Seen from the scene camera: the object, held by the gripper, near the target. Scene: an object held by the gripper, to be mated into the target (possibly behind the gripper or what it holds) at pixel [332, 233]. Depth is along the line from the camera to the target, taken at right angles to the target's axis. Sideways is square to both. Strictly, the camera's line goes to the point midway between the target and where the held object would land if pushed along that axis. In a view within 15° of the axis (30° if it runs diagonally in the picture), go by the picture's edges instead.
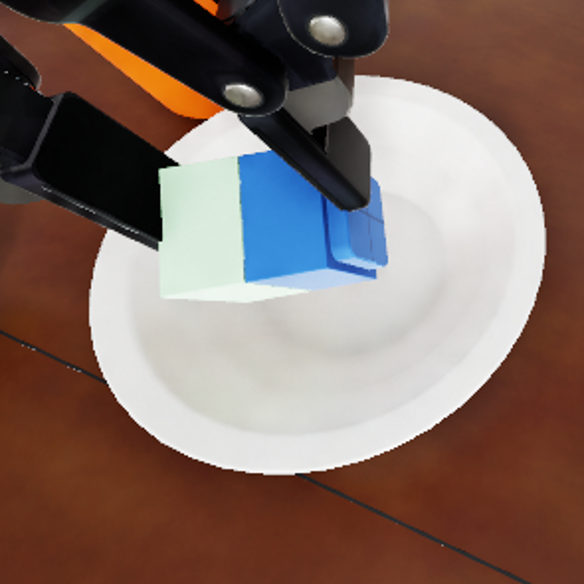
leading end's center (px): (309,239)
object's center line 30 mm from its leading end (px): (244,218)
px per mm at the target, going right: 3.3
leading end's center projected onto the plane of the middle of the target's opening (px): (319,251)
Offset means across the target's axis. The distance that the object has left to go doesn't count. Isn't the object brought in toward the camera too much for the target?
Yes
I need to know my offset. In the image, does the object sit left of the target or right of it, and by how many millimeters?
Left of it, 6.4 mm
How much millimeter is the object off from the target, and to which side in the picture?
6.4 mm to the left
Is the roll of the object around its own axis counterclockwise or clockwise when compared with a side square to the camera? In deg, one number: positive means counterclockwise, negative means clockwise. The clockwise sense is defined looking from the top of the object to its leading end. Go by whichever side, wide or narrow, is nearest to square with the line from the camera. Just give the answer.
28
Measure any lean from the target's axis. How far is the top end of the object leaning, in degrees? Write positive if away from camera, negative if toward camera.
-9°
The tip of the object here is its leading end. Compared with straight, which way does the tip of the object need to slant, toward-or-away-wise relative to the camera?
Toward the camera
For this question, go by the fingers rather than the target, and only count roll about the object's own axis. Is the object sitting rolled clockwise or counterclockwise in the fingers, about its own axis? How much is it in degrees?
clockwise, 2 degrees
